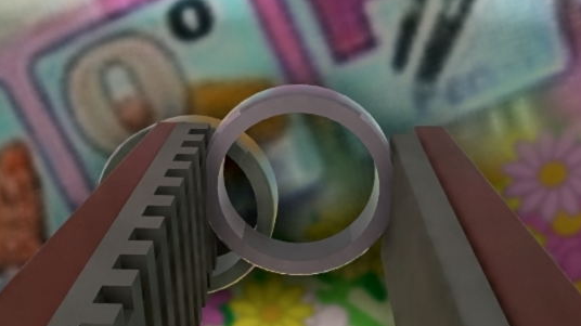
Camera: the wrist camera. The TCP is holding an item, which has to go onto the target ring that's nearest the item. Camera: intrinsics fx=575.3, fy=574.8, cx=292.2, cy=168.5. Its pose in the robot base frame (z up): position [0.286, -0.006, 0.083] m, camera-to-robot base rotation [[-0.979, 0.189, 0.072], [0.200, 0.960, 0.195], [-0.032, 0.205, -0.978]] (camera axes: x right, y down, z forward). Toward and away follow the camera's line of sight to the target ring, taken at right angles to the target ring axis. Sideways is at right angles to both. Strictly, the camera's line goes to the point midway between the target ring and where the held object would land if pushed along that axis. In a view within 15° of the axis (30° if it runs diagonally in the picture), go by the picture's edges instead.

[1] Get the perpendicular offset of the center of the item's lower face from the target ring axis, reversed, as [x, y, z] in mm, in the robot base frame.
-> [16.3, 2.4, 0.0]
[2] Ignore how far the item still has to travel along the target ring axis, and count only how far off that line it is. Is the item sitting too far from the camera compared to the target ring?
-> No
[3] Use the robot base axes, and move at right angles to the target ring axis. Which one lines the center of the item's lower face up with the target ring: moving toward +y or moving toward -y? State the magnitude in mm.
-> 2.4 mm +y
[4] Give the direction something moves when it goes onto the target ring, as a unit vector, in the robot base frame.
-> [0.00, 0.00, -1.00]
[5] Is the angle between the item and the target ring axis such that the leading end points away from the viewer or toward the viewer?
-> toward
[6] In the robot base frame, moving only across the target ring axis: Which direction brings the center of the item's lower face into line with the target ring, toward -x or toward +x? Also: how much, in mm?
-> 16.3 mm +x
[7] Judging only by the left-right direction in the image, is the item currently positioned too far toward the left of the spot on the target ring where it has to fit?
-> No
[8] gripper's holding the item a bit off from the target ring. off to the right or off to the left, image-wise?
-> to the right
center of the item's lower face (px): (298, 175)
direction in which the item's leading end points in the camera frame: [0.03, -0.36, 0.93]
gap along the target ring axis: 2.1 mm
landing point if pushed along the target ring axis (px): (299, 172)
